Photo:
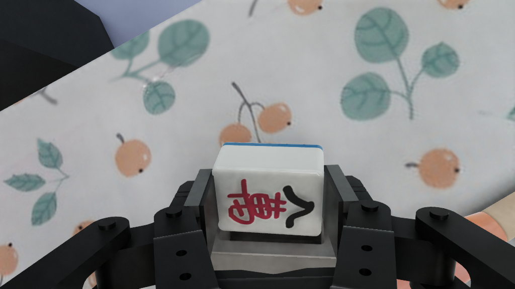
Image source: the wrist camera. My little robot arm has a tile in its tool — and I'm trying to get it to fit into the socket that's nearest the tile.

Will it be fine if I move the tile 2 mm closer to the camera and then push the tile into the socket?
Yes. It's already straight, so go ahead.
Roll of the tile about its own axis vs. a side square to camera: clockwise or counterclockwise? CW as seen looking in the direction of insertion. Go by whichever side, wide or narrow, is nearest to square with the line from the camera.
clockwise
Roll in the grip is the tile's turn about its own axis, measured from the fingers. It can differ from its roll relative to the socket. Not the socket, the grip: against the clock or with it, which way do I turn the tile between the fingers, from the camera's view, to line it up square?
against
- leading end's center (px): x=271, y=218
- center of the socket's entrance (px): x=272, y=223
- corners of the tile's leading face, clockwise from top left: x=228, y=200, x=319, y=205, x=320, y=238, x=218, y=232
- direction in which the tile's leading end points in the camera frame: [0.04, 0.87, 0.49]
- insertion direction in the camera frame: [0.05, 0.88, 0.48]
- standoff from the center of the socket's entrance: 2 mm
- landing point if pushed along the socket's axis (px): x=271, y=221
